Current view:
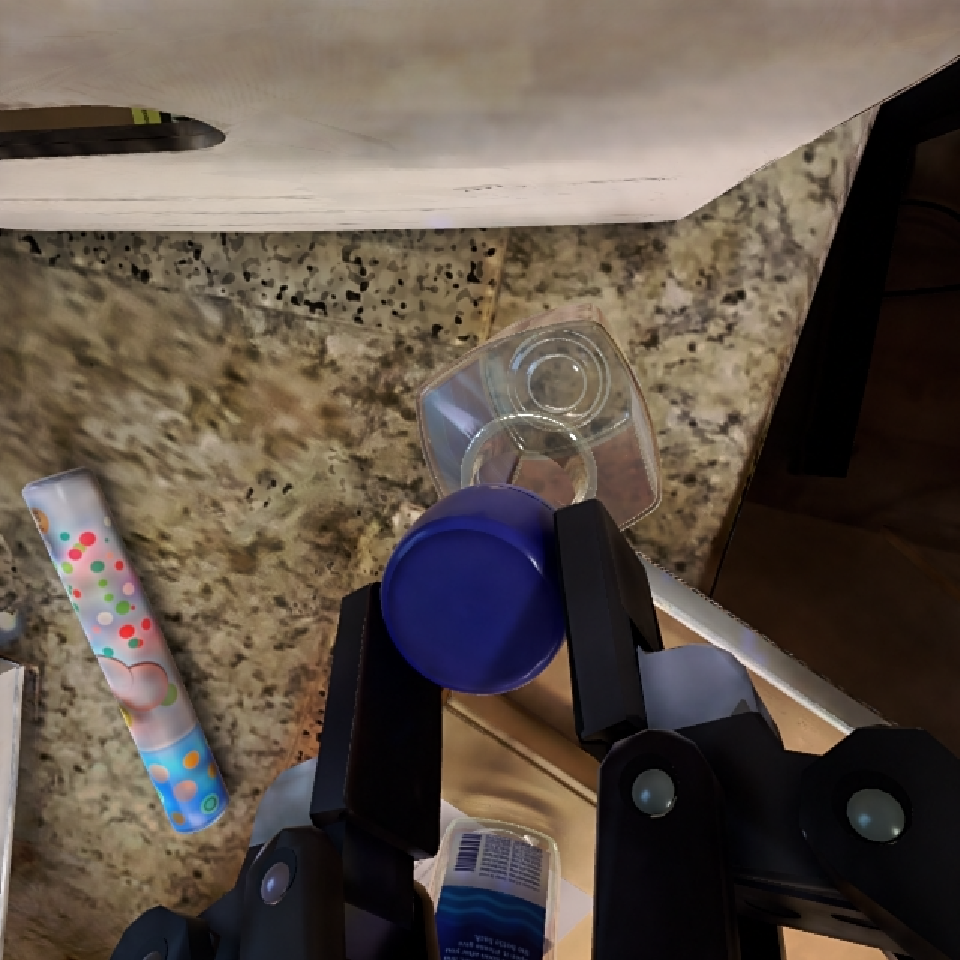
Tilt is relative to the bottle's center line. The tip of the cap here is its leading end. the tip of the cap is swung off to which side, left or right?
right
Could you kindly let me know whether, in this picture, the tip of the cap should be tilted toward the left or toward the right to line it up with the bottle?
The tip should be tilted toward the left.
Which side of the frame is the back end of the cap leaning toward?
Left
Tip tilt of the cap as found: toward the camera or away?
As found, the tip is tilted 2.0° away from the camera.
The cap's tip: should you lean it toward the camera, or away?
toward
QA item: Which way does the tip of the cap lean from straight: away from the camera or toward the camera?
The tip leans 2.0° away from the camera.
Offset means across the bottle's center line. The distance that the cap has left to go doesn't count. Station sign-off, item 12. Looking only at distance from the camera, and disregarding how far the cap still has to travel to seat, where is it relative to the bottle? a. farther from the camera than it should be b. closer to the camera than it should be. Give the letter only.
a
